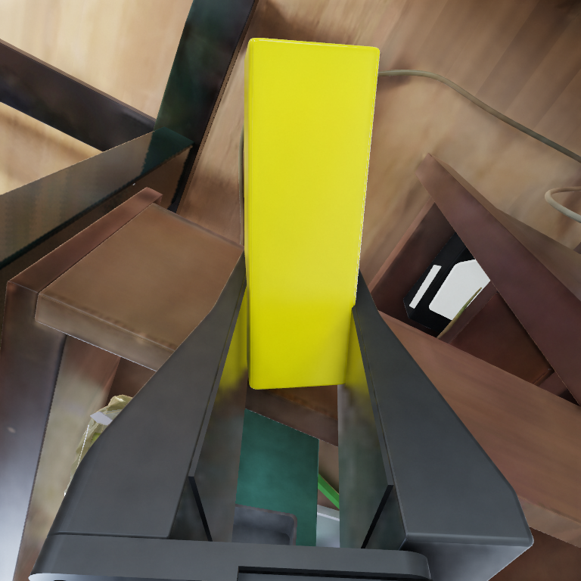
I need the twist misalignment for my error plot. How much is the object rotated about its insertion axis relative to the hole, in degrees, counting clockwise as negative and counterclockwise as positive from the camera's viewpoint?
13°

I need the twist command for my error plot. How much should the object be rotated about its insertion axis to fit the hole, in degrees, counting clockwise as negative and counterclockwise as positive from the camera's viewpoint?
-13°

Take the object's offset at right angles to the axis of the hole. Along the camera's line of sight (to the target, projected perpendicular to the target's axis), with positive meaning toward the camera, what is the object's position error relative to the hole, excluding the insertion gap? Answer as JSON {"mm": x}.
{"mm": -6.7}

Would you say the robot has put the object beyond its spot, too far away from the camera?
Yes

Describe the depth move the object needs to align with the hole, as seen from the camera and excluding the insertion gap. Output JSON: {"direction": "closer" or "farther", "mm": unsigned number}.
{"direction": "closer", "mm": 6.7}

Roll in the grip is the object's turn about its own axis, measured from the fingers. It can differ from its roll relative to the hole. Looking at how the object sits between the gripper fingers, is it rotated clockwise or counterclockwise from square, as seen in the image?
Counterclockwise

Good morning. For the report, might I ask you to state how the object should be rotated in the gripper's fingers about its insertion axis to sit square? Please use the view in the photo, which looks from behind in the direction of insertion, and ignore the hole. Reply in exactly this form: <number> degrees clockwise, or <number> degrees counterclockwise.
10 degrees clockwise

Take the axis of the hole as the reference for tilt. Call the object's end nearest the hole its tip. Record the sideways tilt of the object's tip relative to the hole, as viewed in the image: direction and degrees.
Right, 7°

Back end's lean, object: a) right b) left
b

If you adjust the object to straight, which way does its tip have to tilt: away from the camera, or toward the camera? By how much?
Away from the camera, 9 degrees

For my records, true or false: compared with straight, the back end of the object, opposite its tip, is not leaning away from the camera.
False
